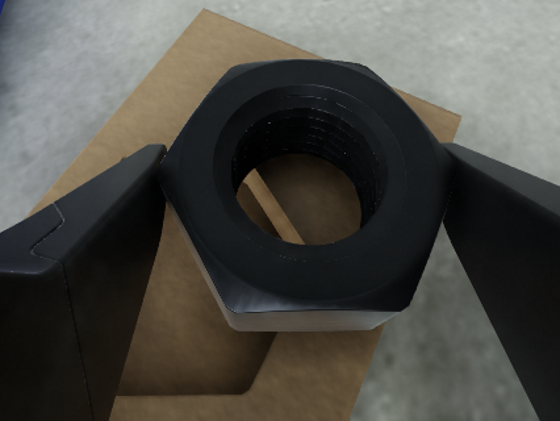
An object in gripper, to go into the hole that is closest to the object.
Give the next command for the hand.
Move the object 29.2 mm left and 9.2 mm to the near side. Then push it straight in.
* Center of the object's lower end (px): (295, 213)
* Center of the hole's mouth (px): (178, 258)
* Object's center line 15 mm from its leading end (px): (301, 191)
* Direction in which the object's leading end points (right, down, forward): [0.00, 0.53, 0.85]
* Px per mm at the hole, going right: 4.2
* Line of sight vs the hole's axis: 18°
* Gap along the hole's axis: 1.7 mm
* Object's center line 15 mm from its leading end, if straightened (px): (301, 189)
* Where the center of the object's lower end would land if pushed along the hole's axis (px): (294, 216)
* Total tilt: 2°
